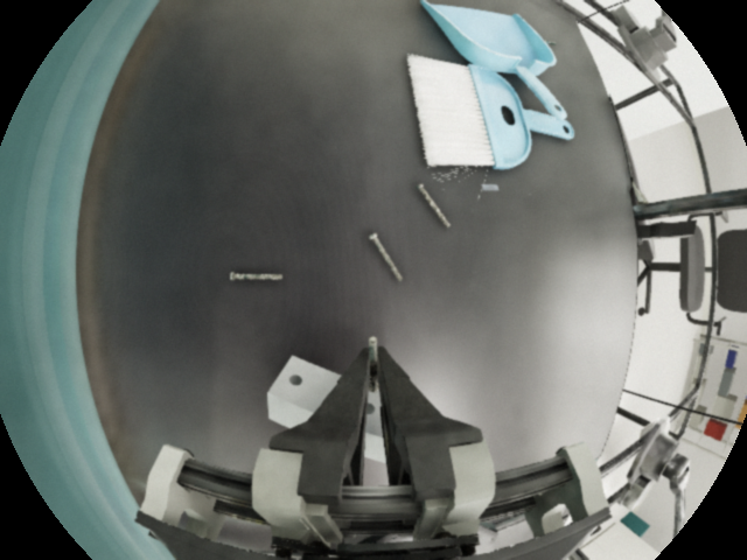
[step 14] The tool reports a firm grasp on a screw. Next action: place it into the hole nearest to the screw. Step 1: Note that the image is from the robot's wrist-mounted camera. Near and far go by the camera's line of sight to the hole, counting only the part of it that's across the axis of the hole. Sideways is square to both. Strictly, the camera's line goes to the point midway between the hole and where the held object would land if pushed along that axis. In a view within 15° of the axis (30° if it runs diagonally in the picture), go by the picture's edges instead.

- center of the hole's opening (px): x=368, y=408
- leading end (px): x=373, y=389
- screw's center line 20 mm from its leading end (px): x=373, y=368
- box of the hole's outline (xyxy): [362, 402, 375, 414]
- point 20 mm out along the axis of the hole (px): x=377, y=390
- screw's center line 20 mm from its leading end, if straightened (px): x=383, y=368
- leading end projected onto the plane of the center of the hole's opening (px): x=367, y=402
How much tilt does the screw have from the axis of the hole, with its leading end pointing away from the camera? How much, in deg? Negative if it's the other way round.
7
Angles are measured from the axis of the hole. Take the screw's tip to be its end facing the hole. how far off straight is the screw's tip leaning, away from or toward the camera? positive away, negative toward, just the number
+7°
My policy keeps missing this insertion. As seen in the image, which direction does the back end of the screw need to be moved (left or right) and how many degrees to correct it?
Right, 14 degrees
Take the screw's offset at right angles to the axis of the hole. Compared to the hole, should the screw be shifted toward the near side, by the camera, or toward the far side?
Toward the near side, 3.9 mm.
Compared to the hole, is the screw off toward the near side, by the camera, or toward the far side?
Toward the far side, 3.9 mm.
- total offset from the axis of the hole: 0.0045 m
